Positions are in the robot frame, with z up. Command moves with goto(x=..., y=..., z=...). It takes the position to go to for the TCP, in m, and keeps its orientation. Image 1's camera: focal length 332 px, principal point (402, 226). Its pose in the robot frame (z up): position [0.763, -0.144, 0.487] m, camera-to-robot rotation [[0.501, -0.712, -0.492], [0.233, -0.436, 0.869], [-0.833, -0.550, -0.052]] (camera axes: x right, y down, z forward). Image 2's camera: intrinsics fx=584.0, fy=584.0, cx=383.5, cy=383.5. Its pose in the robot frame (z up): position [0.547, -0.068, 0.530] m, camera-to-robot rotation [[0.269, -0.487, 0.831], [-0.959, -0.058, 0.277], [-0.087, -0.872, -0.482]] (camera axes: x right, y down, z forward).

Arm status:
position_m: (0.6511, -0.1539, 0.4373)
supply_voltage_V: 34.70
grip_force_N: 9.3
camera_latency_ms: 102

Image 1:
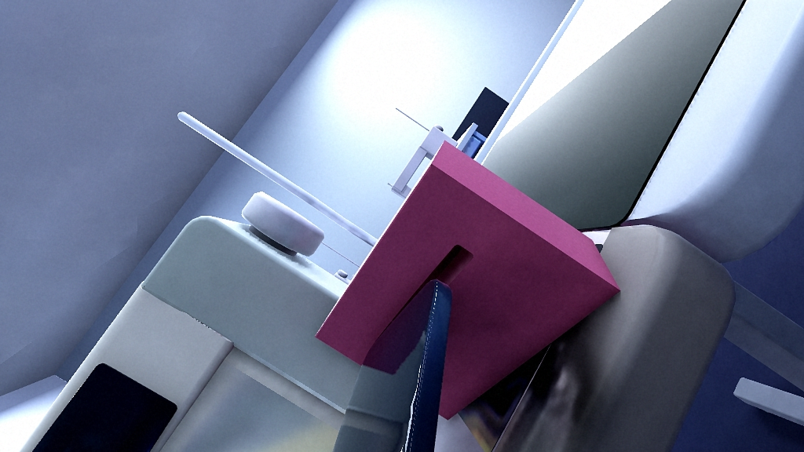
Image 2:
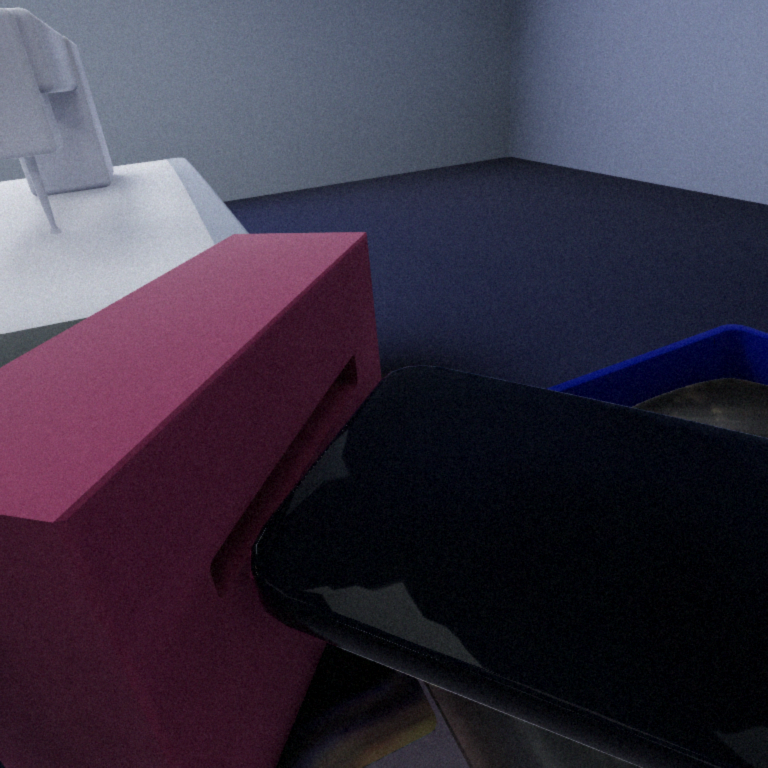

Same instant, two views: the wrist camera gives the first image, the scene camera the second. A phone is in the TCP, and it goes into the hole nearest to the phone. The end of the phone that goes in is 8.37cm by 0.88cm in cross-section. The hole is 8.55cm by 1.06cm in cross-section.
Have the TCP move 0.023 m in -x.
goto(x=0.6281, y=-0.1539, z=0.4373)

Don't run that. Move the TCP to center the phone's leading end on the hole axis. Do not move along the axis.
goto(x=0.6556, y=-0.1539, z=0.4341)
